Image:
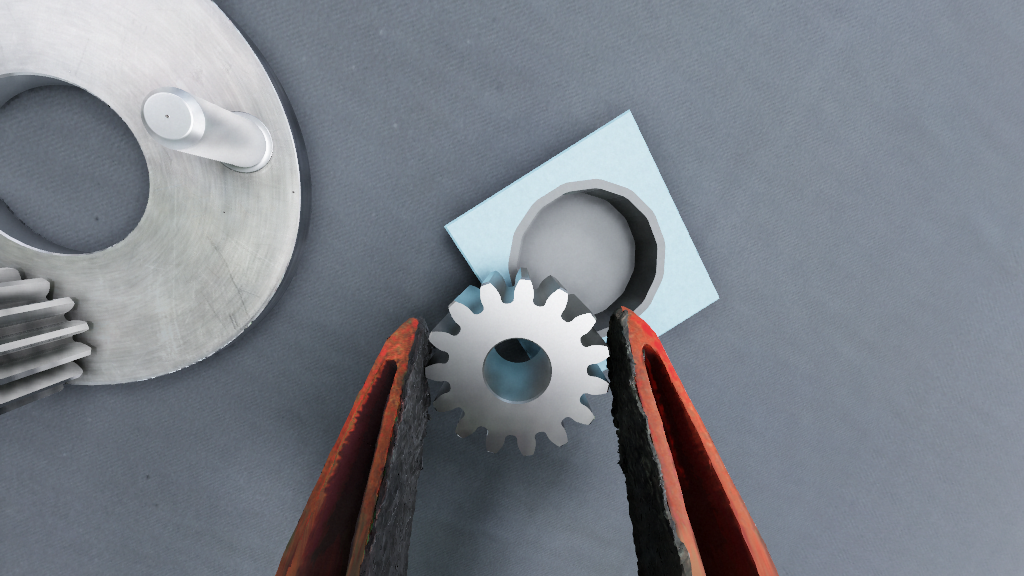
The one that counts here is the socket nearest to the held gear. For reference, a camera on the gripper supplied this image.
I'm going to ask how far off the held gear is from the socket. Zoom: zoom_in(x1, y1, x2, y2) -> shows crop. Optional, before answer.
zoom_in(250, 70, 740, 560)
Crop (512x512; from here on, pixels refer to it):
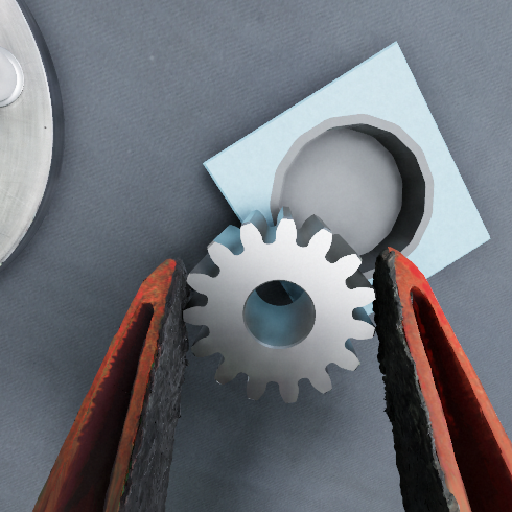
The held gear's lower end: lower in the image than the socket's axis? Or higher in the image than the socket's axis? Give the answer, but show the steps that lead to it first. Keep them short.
Leading end at [279, 280], socket at [354, 201]
Gap along the axis ≈ 6.3 mm
Pushed straight in, it lands at [277, 273]
Its miss has a component of 69.7 px down in the image
Scale that way ≈ 3.25 px/mm
Offset = 69.7 / 3.25 = 21.4 mm
So: lower
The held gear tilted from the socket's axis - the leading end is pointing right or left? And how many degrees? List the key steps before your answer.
Leading end at [279, 280]
20 mm back along its center line: [279, 306]
If it were straight, that would be at [290, 308]
The difference has a component of 11.2 px left
At about 4.31 px/mm, that's 11.2 / 4.31 = 2.6 mm
Its rear end leans asin(2.6 / 20) = 7° that way, so its leading end points right
So: right, 7°
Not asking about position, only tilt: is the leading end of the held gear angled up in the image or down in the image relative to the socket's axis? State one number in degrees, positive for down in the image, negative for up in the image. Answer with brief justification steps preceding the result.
Leading end at [279, 280]
20 mm back along its center line: [279, 306]
If it were straight, that would be at [290, 308]
The difference has a component of 2.9 px up in the image
At about 4.09 px/mm, that's 2.9 / 4.09 = 0.7 mm
Its rear end leans asin(0.7 / 20) = 2° that way, so its leading end points down in the image
So: 2
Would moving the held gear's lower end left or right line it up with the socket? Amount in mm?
right, 23.2 mm
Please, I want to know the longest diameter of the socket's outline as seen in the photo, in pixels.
153 px
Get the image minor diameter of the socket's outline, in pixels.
143 px
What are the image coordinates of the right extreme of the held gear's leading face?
[354, 280]
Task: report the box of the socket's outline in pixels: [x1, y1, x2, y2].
[279, 124, 425, 273]
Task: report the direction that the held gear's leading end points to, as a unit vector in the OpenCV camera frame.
[0.02, -0.15, 0.99]
